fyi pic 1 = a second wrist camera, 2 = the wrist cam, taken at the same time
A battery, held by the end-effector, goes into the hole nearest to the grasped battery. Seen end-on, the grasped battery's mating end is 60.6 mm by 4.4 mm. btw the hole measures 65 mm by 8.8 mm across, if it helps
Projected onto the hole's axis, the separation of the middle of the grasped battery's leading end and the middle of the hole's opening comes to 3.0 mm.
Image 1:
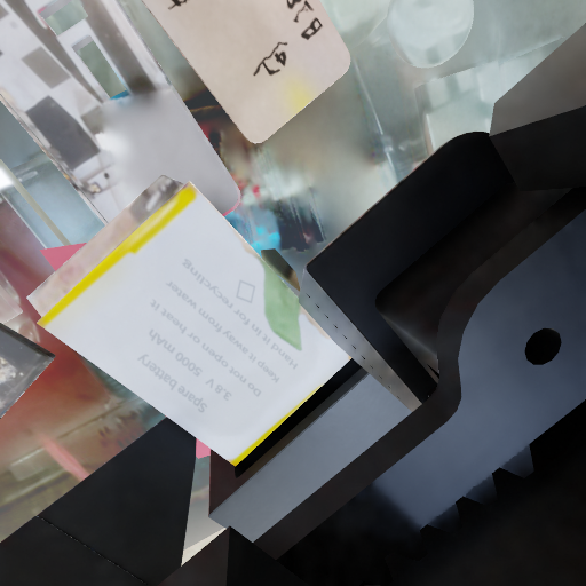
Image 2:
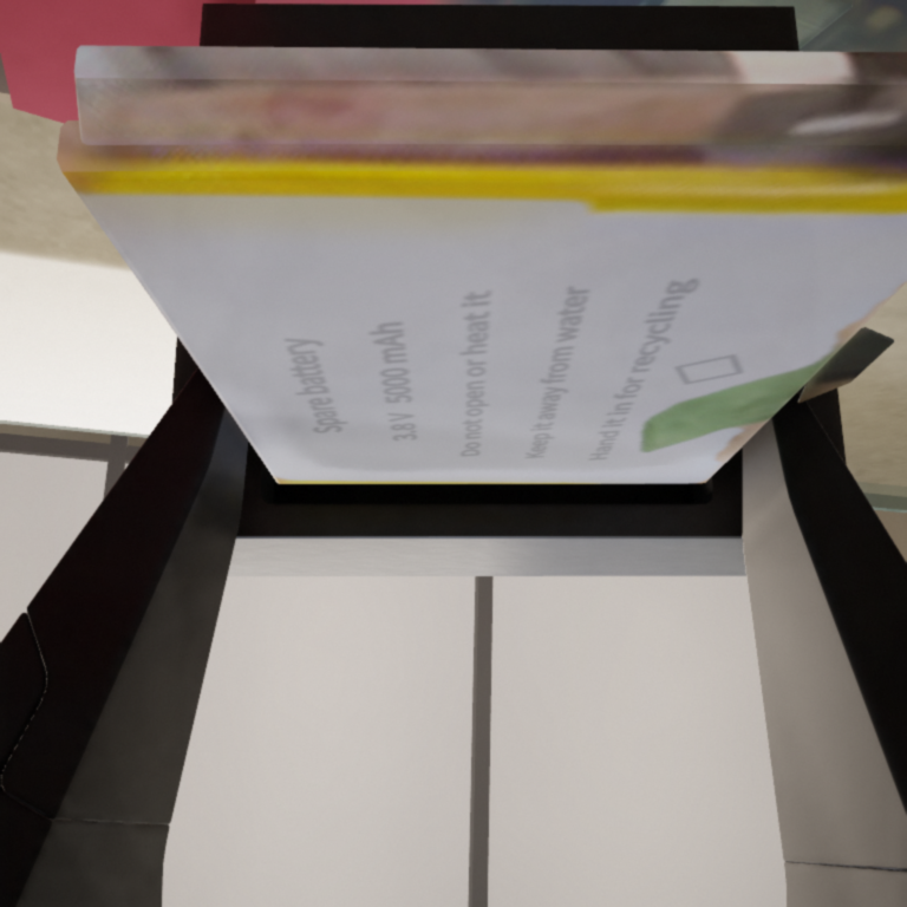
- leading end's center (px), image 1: (293, 410)
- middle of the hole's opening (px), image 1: (297, 414)
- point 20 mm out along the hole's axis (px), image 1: (263, 383)
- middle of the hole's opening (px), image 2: (487, 474)
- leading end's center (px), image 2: (490, 471)
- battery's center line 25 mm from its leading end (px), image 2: (497, 417)
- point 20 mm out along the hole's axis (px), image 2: (493, 433)
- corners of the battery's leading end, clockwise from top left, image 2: (283, 456), (696, 457), (698, 486), (282, 486)
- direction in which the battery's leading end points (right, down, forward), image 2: [0.00, 0.27, 0.96]
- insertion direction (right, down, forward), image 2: [-0.01, 0.28, 0.96]
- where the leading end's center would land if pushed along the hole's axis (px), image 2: (489, 477)
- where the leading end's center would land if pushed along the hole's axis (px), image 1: (298, 414)
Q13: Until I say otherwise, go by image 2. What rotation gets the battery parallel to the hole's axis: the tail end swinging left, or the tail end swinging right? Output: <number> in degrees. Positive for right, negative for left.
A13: 1
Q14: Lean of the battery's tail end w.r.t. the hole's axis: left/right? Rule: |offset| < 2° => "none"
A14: none
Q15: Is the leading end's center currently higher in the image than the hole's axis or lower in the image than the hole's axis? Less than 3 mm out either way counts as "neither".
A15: neither
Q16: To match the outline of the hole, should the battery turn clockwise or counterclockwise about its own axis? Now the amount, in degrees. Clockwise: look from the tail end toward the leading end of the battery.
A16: 0°
